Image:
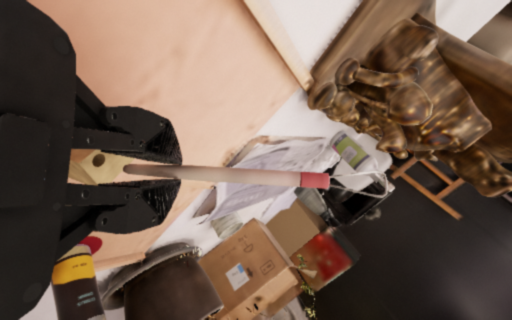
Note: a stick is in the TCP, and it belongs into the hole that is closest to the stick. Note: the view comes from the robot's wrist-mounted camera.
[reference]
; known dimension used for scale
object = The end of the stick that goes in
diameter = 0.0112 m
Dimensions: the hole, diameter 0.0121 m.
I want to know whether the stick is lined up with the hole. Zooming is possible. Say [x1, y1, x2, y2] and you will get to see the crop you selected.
[70, 120, 180, 230]
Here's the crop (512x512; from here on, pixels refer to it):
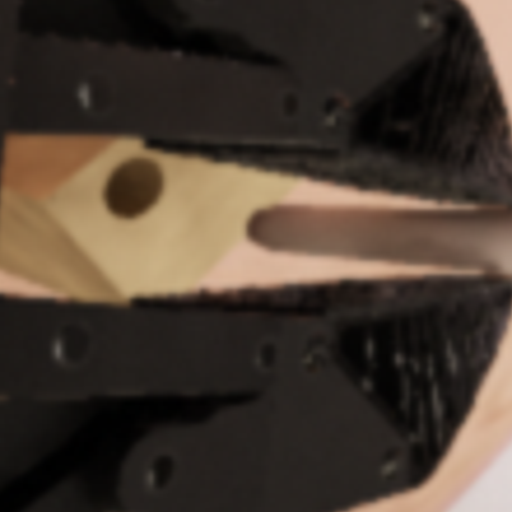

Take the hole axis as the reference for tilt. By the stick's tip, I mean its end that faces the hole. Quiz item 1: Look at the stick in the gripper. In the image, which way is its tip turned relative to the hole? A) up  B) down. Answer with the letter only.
B

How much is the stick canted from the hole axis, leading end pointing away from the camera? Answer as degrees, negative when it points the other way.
-6.9
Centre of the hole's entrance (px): [134, 187]
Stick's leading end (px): [257, 227]
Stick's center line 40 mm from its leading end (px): [469, 239]
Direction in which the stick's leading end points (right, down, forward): [-1.00, -0.05, 0.07]
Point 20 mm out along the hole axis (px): [218, 217]
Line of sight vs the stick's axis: 56.4°
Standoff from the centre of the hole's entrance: 26 mm
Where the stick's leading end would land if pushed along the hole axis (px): [146, 188]
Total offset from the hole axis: 2 mm
